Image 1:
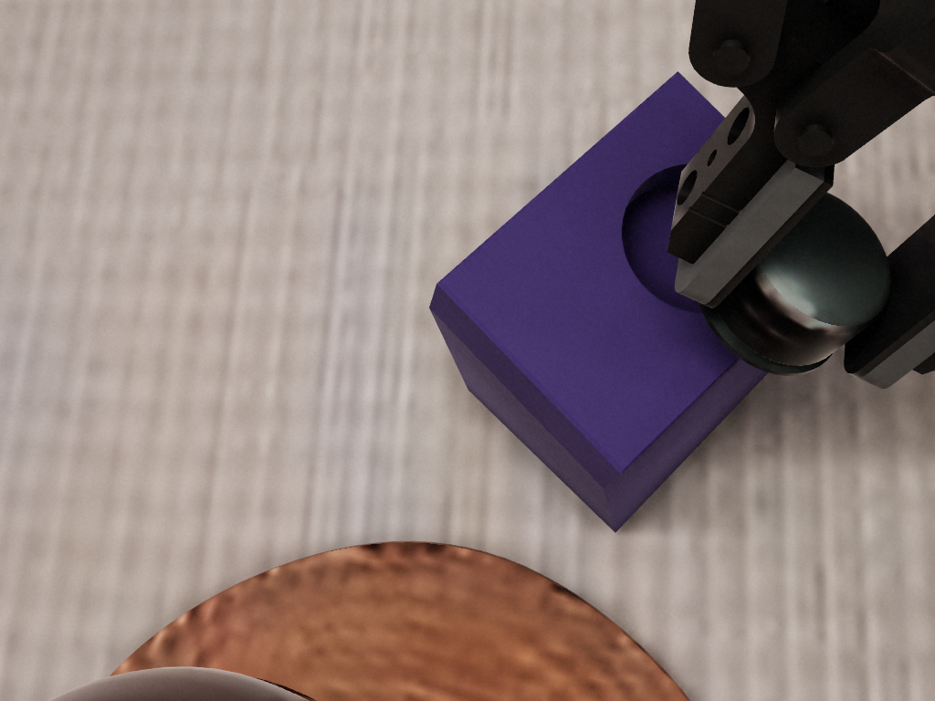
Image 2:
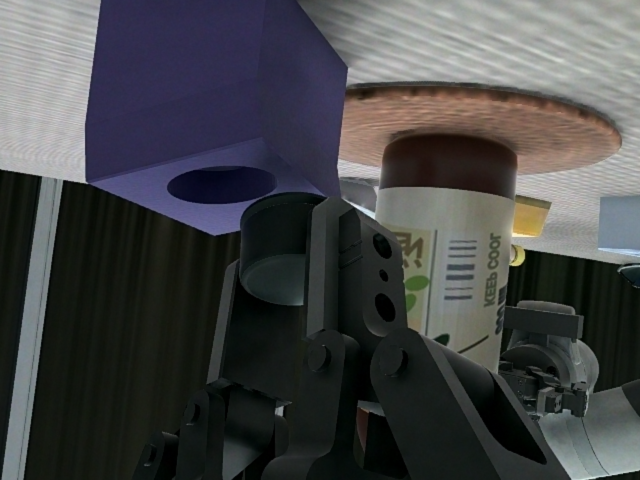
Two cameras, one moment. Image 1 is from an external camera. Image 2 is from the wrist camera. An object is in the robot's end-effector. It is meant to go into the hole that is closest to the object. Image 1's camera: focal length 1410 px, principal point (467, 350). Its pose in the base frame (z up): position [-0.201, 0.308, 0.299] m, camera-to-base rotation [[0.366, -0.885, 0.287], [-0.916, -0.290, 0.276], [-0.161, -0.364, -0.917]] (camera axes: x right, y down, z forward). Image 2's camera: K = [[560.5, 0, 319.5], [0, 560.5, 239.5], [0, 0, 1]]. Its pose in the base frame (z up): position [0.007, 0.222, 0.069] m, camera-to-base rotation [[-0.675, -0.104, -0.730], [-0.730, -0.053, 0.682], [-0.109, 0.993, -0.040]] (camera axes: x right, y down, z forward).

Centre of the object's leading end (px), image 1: (767, 301)
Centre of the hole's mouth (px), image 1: (699, 237)
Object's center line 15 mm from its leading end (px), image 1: (814, 261)
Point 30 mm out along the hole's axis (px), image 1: (747, 178)
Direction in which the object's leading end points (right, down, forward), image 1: [-0.36, 0.44, 0.82]
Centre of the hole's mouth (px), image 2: (223, 186)
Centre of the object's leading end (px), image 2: (295, 224)
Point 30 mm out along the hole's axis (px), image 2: (231, 293)
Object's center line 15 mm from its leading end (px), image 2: (295, 273)
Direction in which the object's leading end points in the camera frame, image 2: [-0.03, -0.84, 0.54]
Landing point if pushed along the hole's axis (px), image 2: (290, 179)
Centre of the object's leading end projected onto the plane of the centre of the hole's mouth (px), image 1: (745, 322)
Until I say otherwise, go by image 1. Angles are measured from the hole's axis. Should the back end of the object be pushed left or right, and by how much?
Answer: Left, 15°
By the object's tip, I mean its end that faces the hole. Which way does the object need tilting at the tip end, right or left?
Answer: Right
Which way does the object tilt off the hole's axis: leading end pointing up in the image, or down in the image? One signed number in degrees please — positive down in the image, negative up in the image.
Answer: 12
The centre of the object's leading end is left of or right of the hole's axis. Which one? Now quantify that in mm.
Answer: Right, 8.3 mm
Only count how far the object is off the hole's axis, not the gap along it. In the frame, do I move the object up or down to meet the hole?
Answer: up
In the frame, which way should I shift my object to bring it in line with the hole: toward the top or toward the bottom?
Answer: top
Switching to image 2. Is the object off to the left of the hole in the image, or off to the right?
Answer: It's off to the right.
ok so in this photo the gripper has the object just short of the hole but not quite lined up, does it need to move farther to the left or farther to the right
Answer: farther to the left
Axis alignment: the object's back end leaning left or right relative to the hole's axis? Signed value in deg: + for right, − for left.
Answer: -6
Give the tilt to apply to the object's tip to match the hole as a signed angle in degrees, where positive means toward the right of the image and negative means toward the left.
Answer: -6°
